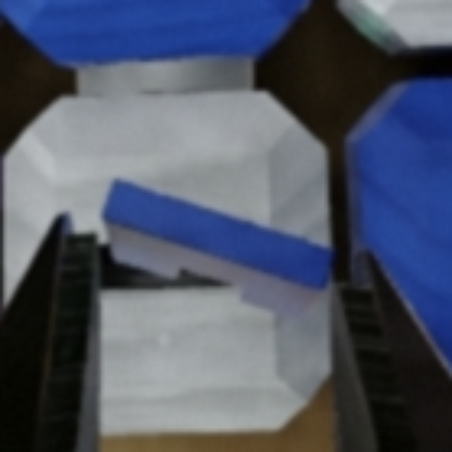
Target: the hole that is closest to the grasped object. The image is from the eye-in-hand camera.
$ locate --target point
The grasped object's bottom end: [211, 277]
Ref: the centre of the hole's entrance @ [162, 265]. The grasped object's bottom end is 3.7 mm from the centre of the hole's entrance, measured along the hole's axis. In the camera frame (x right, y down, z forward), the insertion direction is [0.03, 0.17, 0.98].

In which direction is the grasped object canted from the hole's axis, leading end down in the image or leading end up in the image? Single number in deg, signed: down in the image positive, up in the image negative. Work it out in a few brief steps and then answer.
Leading end at [211, 277]
20 mm back along its center line: [216, 238]
If it were straight, that would be at [204, 309]
The difference has a component of 69.5 px up in the image
At about 14.98 px/mm, that's 69.5 / 14.98 = 4.6 mm
Its rear end leans asin(4.6 / 20) = 13° that way, so its leading end points down in the image
So: 13
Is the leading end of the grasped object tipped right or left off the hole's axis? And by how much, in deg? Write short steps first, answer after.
Leading end at [211, 277]
20 mm back along its center line: [216, 238]
If it were straight, that would be at [204, 309]
The difference has a component of 12.4 px right
At about 14.48 px/mm, that's 12.4 / 14.48 = 0.9 mm
Its rear end leans asin(0.9 / 20) = 3° that way, so its leading end points left
So: left, 3 degrees
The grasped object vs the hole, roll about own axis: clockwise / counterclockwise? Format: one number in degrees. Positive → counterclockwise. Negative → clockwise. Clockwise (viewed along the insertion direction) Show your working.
Across its leading end, its midline runs from [124, 248] to [300, 306]
Matched to the hole, that would run from [119, 279] to [303, 274]
So it's rolled about 19° clockwise
So: -19
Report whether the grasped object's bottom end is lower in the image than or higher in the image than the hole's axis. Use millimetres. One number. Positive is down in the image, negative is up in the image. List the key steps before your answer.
Leading end at [211, 277], hole at [162, 265]
Gap along the axis ≈ 3.7 mm
Pushed straight in, it lands at [212, 272]
Its miss has a component of 6.5 px down in the image
Scale that way ≈ 12.19 px/mm
Offset = 6.5 / 12.19 = 0.5 mm
So: 0.5
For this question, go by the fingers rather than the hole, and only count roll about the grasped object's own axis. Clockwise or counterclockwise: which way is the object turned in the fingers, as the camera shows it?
clockwise
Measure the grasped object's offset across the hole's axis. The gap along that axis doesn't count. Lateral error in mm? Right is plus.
4.2 mm
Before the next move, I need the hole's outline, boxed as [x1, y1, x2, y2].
[64, 240, 261, 291]
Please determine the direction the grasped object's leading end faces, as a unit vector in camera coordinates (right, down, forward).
[-0.01, 0.40, 0.92]
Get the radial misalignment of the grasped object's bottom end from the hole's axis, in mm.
4.3 mm
